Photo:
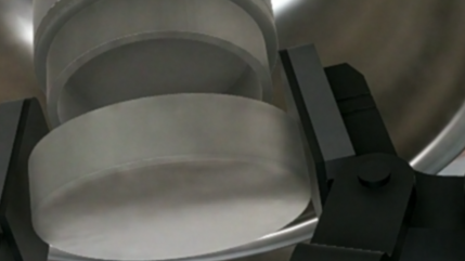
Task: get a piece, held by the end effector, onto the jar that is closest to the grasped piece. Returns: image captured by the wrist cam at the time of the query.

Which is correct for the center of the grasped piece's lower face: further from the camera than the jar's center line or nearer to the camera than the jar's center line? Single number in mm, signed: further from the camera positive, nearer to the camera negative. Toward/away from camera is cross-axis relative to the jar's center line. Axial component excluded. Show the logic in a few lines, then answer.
Leading end at [163, 155], jar at [159, 107]
Gap along the axis ≈ 9.2 mm
Pushed straight on, it lands at [159, 117]
Its miss has a component of 9.7 px further from the camera
Scale that way ≈ 3.21 px/mm
Offset = 9.7 / 3.21 = 3.0 mm
Final answer: +3.0
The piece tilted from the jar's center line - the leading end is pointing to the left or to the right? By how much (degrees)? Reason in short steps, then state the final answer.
Leading end at [163, 155]
10 mm back along its center line: [169, 205]
If it were straight, that would be at [167, 200]
The difference has a component of 1.6 px to the right
At about 5.5 px/mm, that's 1.6 / 5.5 = 0.3 mm
Its tail end leans asin(0.3 / 10) = 2° that way, so its leading end points to the left
Final answer: 2° left
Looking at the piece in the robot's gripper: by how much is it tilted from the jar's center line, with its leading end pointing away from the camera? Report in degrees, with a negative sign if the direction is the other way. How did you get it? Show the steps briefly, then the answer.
If it were straight, the piece would be seen about 54° from end-on
It's seen about 66° from end-on
Its tail end leans 66 - 54 = 12° further from the camera, so its leading end points nearer to the camera
Final answer: -12
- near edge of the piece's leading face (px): [158, 94]
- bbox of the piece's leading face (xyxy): [28, 92, 300, 206]
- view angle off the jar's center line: 52°
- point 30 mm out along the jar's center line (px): [172, 242]
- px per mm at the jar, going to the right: 5.3
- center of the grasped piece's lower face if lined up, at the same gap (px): [163, 146]
